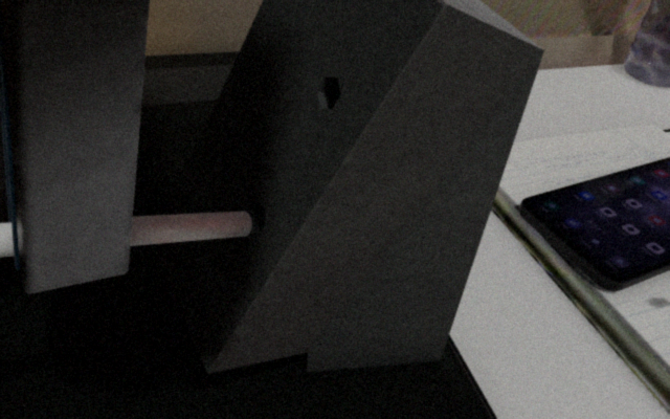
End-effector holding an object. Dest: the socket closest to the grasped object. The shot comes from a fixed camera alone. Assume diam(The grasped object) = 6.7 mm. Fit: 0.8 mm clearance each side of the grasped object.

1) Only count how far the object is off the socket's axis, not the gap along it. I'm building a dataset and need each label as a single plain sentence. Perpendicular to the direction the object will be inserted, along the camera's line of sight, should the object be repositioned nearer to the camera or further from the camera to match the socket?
It should be repositioned nearer to the camera.

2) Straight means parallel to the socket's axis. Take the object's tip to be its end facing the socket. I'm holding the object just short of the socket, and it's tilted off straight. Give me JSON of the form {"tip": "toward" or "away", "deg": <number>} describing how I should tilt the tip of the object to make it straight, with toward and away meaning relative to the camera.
{"tip": "away", "deg": 2}

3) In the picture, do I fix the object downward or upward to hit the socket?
Fix it upward in the picture.

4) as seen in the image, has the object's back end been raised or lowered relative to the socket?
it's been lowered.
